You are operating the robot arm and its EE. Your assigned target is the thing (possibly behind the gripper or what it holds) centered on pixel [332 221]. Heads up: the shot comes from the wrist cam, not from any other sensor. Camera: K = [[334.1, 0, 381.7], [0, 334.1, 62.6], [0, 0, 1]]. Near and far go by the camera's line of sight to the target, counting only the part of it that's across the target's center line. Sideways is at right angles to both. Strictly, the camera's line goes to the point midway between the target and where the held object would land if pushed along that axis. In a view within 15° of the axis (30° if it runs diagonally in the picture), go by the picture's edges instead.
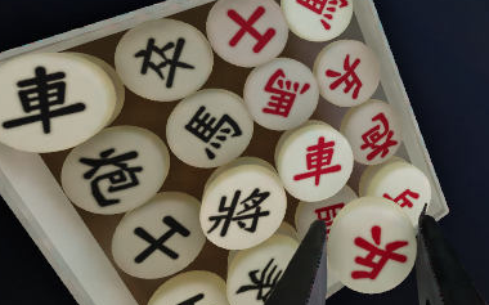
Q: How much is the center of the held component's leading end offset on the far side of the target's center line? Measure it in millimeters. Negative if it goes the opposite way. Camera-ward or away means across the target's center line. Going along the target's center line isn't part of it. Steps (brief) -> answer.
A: Leading end at (372, 235), target at (332, 221)
Gap along the axis ≈ 29.4 mm
Pushed straight on, it lands at (344, 194)
Its miss has a component of 14.6 px closer to the camera
Scale that way ≈ 2.25 px/mm
Offset = 14.6 / 2.25 = 6.5 mm
=> -6.5

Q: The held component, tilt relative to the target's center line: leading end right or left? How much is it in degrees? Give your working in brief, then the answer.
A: Leading end at (372, 235)
10 mm back along its center line: (371, 254)
If it were straight, that would be at (384, 253)
The difference has a component of 11.7 px left
At about 3.68 px/mm, that's 11.7 / 3.68 = 3.2 mm
Its rear end leans asin(3.2 / 10) = 19° that way, so its leading end points right
=> Right, 19 degrees

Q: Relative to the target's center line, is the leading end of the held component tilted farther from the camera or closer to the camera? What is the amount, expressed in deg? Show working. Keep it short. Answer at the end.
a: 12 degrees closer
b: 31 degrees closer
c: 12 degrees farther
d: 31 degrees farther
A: Leading end at (372, 235)
10 mm back along its center line: (371, 254)
If it were straight, that would be at (384, 253)
The difference has a component of 6.2 px closer to the camera
At about 2.94 px/mm, that's 6.2 / 2.94 = 2.1 mm
Its rear end leans asin(2.1 / 10) = 12° that way, so its leading end points farther from the camera
=> c
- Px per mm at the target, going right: 2.7
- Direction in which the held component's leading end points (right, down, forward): [-0.02, -0.04, 1.00]
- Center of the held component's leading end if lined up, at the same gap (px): (356, 269)
